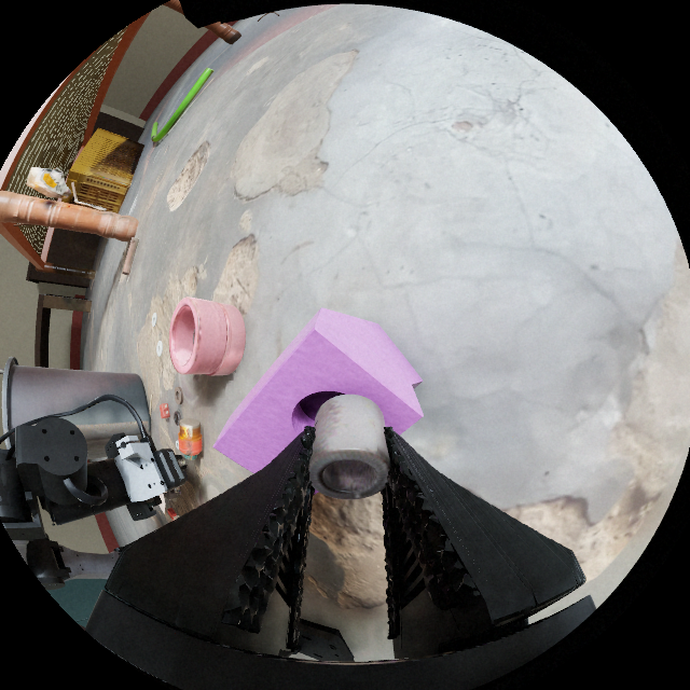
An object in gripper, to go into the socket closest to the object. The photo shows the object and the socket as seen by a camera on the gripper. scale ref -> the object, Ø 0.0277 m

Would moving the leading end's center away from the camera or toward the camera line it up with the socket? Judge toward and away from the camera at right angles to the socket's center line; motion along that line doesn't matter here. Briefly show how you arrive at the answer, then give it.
Leading end at [349, 421], socket at [329, 423]
Gap along the axis ≈ 1.1 mm
Pushed straight in, it lands at [349, 419]
Its miss has a component of 4.5 px toward the camera
Scale that way ≈ 1.87 px/mm
Offset = 4.5 / 1.87 = 2.4 mm
=> away
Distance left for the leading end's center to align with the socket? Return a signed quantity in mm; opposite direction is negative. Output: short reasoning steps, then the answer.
Leading end at [349, 421], socket at [329, 423]
Gap along the axis ≈ 1.1 mm
Pushed straight in, it lands at [349, 419]
Its miss has a component of 19.4 px right
Scale that way ≈ 2.44 px/mm
Offset = 19.4 / 2.44 = 8.0 mm
=> 8.0
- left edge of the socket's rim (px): [291, 420]
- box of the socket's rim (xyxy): [291, 391, 368, 450]
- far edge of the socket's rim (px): [329, 450]
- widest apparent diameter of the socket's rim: 77 px
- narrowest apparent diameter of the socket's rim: 59 px
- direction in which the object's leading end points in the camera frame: [0.01, -0.40, 0.92]
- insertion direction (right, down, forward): [0.01, -0.38, 0.92]
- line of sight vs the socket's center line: 40°
